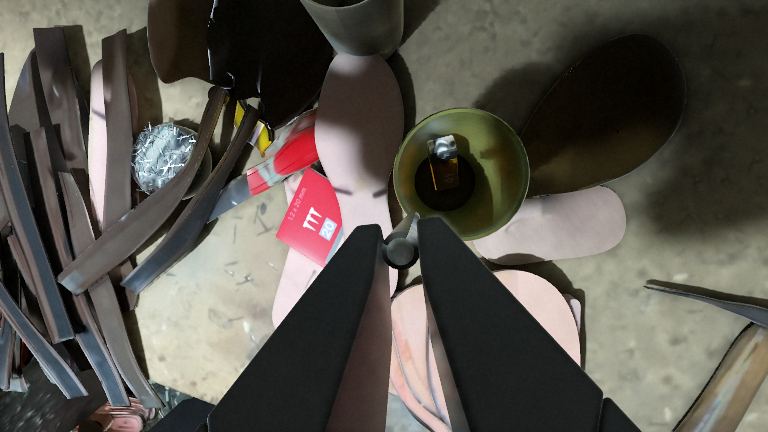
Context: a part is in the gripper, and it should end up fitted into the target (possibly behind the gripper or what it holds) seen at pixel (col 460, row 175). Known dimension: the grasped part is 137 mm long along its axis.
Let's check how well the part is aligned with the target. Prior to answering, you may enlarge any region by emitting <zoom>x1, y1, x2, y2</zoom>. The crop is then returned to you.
<zoom>250, 62, 620, 432</zoom>
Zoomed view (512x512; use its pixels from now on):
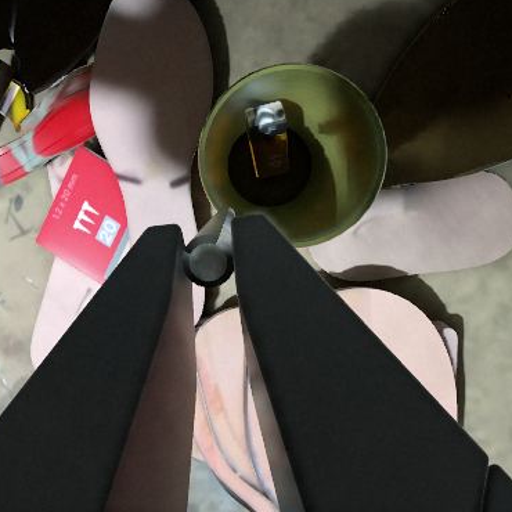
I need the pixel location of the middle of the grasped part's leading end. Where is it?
x=227, y=213
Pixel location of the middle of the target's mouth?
x=291, y=157
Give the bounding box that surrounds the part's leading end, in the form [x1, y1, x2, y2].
[218, 205, 235, 221]
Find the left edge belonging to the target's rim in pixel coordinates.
x=202, y=157
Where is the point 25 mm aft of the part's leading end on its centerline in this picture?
x=225, y=216
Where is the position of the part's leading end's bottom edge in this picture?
x=226, y=221
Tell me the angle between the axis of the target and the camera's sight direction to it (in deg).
7
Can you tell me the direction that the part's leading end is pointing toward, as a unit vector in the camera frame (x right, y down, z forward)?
[0.10, -0.04, 0.99]
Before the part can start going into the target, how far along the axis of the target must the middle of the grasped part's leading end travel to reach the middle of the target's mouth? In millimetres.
Hard to tell when looking along the axis: probably 0 to 15 mm. A look from the side would help.
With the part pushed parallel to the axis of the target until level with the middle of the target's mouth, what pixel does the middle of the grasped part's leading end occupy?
x=227, y=211
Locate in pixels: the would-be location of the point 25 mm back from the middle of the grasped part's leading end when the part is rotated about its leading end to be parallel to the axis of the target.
x=226, y=218
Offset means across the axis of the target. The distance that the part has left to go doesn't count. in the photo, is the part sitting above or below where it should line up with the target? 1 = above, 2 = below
2
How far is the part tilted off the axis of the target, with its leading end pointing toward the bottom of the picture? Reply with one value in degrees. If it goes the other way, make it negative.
1
